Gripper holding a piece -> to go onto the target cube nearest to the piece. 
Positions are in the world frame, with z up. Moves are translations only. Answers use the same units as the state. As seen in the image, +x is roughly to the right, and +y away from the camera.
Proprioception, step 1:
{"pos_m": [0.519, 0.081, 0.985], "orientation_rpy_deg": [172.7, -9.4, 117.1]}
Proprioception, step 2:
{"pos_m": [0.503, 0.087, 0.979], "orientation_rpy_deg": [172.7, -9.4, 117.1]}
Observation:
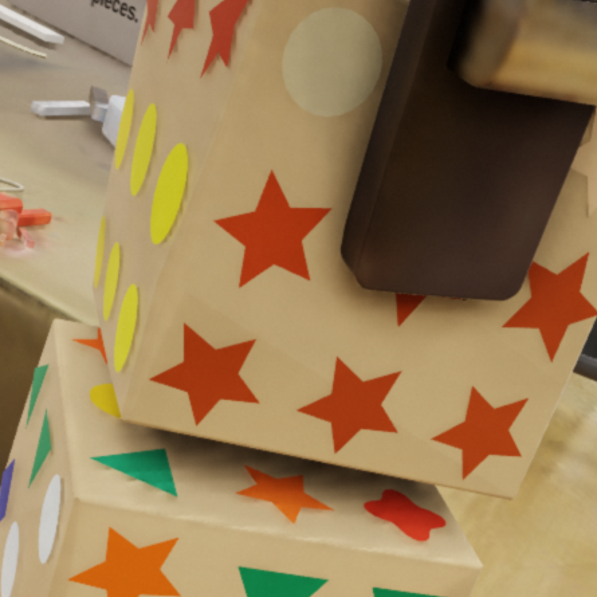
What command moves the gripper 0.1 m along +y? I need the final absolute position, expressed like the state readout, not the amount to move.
[0.503, 0.187, 0.979]
